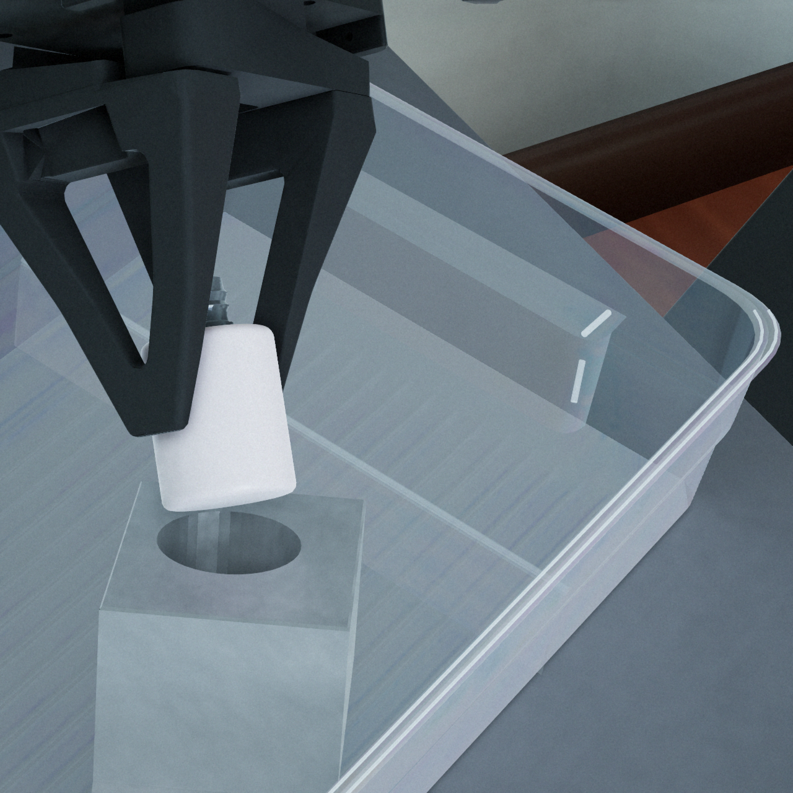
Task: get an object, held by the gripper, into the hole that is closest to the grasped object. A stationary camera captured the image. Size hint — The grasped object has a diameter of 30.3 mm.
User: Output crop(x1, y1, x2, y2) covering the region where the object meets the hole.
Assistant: crop(0, 270, 360, 630)
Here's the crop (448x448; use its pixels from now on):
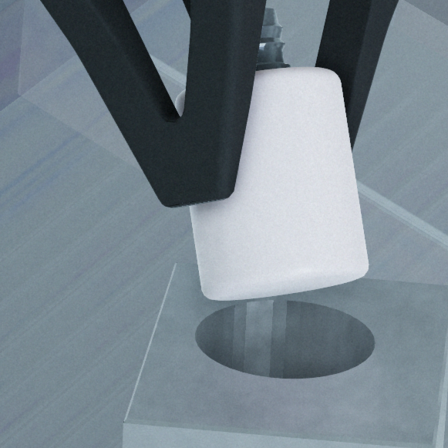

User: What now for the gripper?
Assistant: Tilt the object's rear end 12 deg right and 30 deg towards the camera, pivoting on its leading end. Then push it straight in.
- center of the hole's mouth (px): [285, 338]
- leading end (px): [286, 288]
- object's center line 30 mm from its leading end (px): [262, 124]
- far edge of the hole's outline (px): [287, 300]
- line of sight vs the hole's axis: 64 deg
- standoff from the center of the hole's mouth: 10 mm
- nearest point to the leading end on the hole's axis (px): [288, 288]
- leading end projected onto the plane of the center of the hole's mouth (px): [284, 338]
